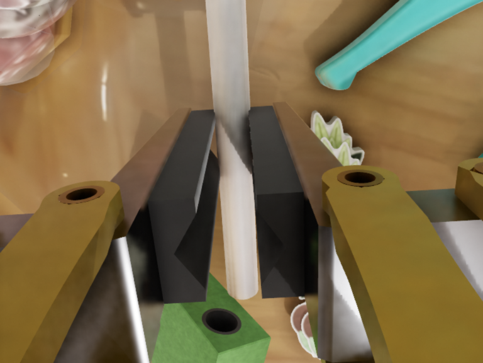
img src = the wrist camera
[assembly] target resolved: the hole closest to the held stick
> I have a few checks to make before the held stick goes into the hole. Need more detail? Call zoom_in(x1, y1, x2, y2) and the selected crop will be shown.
zoom_in(170, 160, 340, 330)
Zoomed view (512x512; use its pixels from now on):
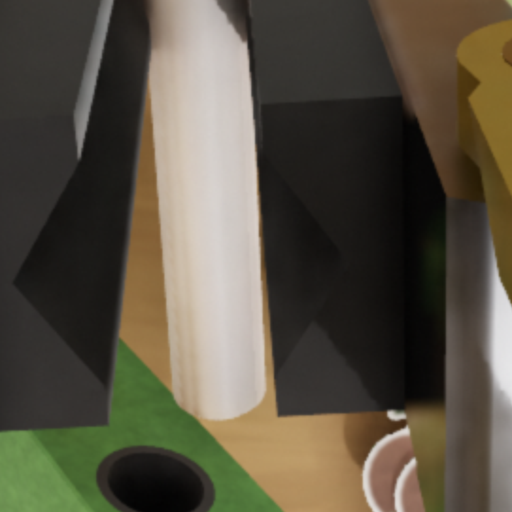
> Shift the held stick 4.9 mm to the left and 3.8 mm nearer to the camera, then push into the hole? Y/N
No. Swing the held stick's rear end 14° to the right and 5° further from the camera, pivoting on its leading end. Then make that move, and push it straight in.
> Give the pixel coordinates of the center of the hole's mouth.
(155, 483)
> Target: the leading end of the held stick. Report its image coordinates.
(219, 394)
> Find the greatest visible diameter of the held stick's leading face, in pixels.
92 px
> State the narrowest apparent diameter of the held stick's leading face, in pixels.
56 px
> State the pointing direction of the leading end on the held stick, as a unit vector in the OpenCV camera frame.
[0.05, 0.93, 0.36]
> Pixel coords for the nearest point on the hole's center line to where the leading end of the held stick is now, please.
(175, 401)
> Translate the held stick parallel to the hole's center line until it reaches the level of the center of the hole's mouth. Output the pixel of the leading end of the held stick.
(199, 475)
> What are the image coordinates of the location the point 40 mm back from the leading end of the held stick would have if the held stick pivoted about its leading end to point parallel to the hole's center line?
(296, 82)
